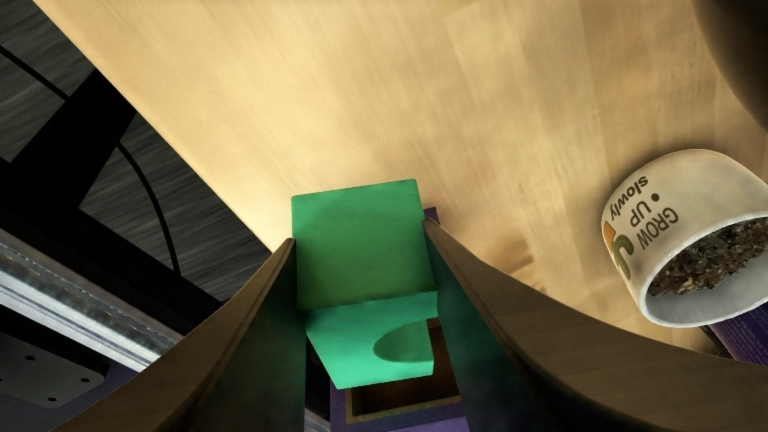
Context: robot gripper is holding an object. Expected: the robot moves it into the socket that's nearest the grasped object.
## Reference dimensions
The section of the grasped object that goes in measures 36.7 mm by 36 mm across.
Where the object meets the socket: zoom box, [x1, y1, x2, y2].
[120, 22, 530, 432]
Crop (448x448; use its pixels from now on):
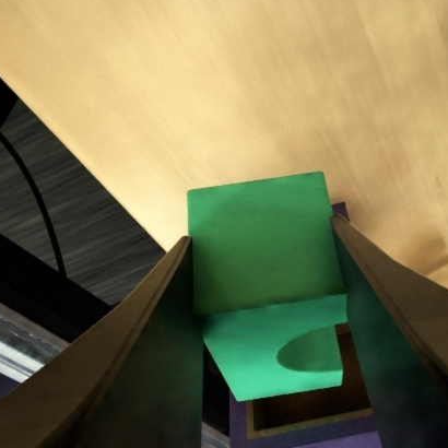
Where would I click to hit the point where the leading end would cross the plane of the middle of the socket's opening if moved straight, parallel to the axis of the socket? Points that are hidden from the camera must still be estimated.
[289, 357]
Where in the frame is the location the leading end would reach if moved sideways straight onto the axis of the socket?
[300, 352]
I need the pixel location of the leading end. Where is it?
[282, 343]
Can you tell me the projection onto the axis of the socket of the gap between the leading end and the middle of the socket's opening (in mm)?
9.5 mm
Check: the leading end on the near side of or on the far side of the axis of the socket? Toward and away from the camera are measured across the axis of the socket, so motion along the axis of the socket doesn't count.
Far side
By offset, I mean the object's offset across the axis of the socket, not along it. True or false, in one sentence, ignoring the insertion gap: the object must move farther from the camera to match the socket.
False, it must not move farther from the camera.
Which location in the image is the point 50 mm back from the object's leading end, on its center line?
[271, 282]
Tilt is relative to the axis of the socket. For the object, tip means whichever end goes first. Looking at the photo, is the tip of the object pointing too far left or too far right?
It's pointing too far left.
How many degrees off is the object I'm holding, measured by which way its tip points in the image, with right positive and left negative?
-5°
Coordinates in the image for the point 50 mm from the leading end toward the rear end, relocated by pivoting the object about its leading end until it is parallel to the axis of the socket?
[242, 252]
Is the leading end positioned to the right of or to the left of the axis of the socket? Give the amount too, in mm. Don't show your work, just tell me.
Left, 4.5 mm
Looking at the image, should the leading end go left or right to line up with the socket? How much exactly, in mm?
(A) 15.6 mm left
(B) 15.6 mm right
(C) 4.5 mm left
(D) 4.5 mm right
D
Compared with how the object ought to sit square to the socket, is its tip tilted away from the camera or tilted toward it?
Away from the camera
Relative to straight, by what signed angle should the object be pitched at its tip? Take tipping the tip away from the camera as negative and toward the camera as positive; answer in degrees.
+16°
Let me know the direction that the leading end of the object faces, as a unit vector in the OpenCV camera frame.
[0.06, 0.56, 0.82]
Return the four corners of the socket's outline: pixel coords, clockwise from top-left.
[249, 332], [350, 309], [373, 407], [253, 431]
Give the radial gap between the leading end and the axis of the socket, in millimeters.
7.8 mm
